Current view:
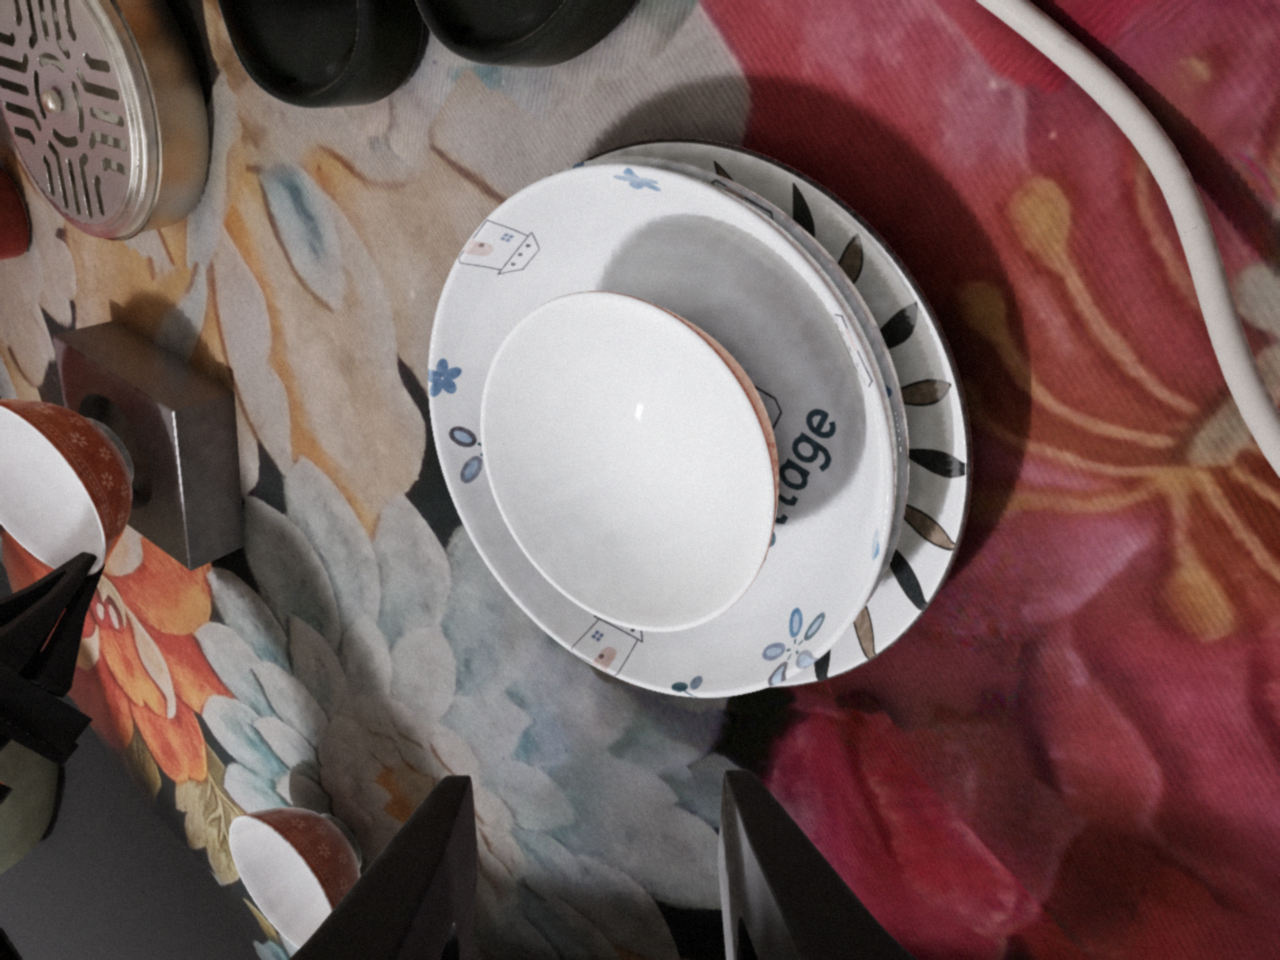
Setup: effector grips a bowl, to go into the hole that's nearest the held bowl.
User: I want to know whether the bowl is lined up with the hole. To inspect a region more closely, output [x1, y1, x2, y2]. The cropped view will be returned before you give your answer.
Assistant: [10, 340, 220, 550]
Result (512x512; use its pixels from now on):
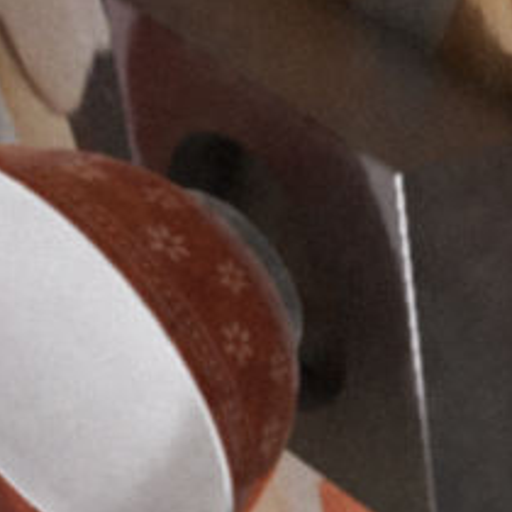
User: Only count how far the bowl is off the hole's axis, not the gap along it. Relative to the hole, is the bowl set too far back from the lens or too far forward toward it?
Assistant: Too far forward toward the lens, 3.7 mm.
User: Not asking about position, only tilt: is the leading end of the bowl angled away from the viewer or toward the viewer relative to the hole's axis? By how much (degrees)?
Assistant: 5° away
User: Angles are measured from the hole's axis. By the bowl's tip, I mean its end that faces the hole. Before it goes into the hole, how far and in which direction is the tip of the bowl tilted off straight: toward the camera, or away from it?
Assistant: 5° away from the camera
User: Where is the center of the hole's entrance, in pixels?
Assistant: x=255, y=274
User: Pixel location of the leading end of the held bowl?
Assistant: x=232, y=273
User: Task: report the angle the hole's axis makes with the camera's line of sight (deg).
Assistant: 67
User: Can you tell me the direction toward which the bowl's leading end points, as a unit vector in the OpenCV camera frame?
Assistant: [0.44, -0.48, 0.76]
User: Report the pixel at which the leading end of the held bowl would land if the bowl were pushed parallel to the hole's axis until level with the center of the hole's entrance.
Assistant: x=258, y=265
